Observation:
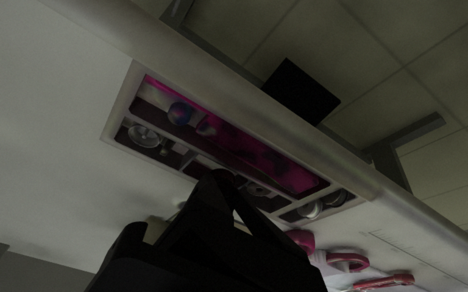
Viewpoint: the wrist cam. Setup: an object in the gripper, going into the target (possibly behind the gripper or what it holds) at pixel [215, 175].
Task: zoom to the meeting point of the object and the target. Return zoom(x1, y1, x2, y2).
zoom(170, 100, 320, 250)
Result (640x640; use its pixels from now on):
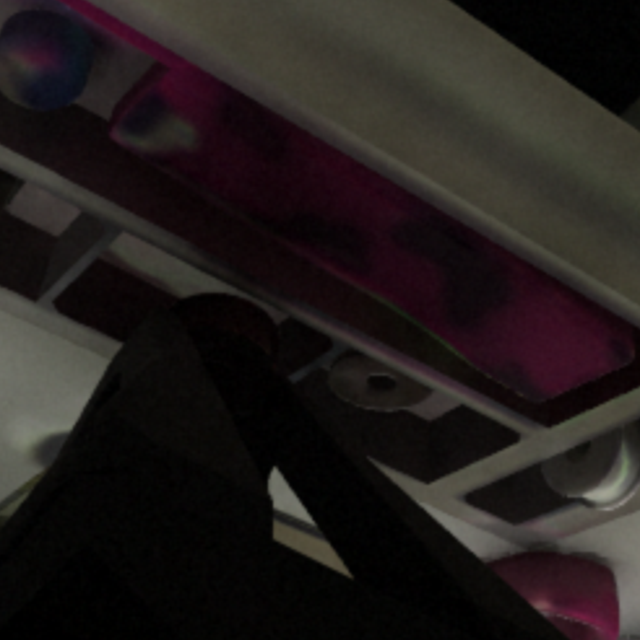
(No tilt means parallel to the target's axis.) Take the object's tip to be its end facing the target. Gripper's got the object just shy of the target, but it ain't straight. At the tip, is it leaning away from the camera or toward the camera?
Away
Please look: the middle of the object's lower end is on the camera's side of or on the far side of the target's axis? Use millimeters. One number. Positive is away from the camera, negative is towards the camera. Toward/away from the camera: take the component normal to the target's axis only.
-6
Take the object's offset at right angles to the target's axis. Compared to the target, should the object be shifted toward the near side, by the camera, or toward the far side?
Toward the far side, 6 mm.
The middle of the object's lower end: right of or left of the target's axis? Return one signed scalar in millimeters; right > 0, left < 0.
5
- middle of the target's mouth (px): (192, 324)
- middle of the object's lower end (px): (219, 336)
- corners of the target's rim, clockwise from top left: (45, 307), (123, 230), (342, 342), (249, 402)
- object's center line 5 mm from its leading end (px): (215, 358)
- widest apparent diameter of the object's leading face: 122 px
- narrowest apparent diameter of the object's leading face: 85 px
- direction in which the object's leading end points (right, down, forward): [0.09, -0.61, 0.79]
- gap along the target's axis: 5 mm
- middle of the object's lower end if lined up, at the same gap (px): (187, 349)
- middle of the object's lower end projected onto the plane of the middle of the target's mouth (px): (224, 311)
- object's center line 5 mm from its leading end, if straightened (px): (214, 361)
